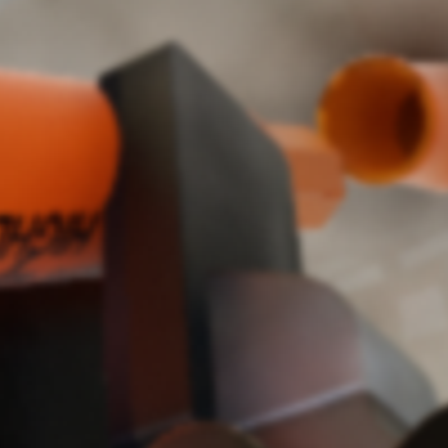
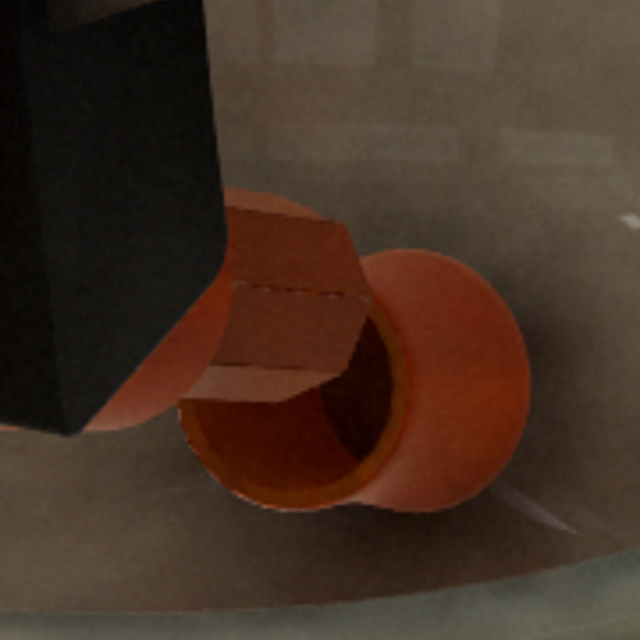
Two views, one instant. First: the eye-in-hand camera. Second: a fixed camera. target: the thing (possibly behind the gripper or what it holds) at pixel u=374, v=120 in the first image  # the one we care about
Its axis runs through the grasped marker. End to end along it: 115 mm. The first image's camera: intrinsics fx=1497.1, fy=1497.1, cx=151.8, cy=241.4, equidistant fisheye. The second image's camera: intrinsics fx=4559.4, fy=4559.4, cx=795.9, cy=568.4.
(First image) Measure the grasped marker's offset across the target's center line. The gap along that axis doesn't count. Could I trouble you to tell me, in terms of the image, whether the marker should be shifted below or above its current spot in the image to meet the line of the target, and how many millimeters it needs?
Above, 8 mm

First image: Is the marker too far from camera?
Yes

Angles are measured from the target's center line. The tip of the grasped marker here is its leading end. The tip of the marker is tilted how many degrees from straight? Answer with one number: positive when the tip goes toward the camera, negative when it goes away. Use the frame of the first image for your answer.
-4°

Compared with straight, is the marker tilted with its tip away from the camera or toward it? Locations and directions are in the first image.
It's tilted with its tip away from the camera.
